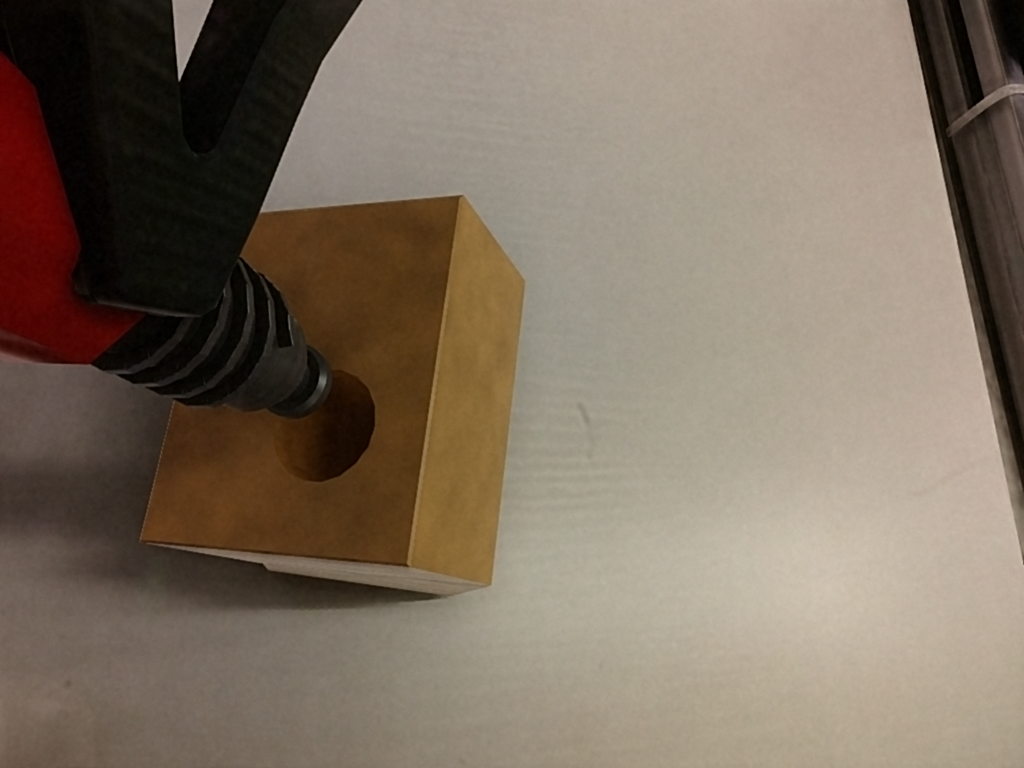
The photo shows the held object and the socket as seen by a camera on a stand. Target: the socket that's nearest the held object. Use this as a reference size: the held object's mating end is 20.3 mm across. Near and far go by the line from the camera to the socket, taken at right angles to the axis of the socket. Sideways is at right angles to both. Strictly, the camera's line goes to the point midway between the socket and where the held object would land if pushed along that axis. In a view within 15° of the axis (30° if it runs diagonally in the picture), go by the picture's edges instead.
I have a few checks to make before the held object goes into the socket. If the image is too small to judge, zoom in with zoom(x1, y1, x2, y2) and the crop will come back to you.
zoom(0, 110, 600, 710)
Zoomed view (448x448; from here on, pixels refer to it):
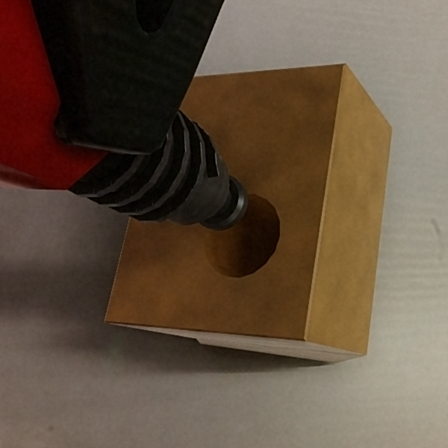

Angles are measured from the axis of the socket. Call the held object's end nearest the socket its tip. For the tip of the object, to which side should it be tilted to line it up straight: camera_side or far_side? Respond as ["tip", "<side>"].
["tip", "camera_side"]

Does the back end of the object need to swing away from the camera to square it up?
Yes

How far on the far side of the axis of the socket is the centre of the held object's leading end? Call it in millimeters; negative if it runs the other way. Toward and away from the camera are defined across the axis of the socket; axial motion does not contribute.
-4.6

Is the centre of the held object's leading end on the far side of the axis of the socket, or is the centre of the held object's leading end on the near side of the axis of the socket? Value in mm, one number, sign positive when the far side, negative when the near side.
-4.6
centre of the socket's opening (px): (241, 234)
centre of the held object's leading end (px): (224, 204)
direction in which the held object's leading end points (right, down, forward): [0.24, 0.29, 0.93]
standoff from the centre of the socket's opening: 17.0 mm
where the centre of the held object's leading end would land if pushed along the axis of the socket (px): (263, 226)
